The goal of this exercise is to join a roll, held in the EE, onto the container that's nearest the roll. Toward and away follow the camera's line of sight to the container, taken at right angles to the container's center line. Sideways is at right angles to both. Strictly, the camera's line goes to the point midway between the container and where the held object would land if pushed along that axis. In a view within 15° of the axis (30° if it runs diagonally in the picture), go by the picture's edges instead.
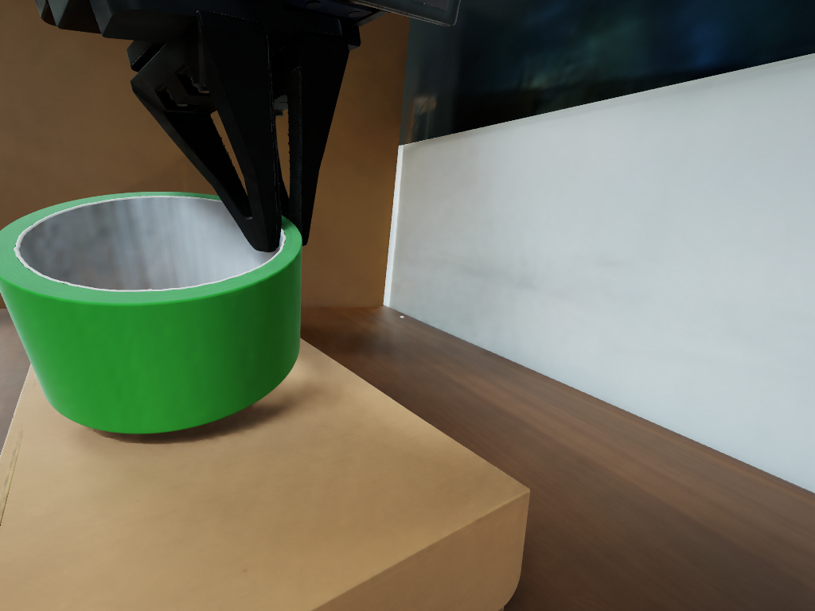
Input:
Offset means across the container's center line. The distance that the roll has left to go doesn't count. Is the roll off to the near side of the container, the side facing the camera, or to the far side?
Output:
far
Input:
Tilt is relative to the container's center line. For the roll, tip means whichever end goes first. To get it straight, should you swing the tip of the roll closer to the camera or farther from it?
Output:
closer
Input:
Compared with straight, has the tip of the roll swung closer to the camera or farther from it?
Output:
farther
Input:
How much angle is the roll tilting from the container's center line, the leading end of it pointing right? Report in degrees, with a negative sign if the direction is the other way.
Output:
6
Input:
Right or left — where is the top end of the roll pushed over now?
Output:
It is pushed over to the left.
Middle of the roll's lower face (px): [185, 345]
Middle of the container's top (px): [233, 407]
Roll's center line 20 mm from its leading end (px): [178, 304]
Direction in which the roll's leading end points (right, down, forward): [-0.16, 0.84, 0.52]
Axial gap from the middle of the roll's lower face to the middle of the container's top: 22.7 mm
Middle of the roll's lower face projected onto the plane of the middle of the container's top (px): [184, 397]
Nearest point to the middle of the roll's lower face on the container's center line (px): [235, 354]
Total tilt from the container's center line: 21 degrees
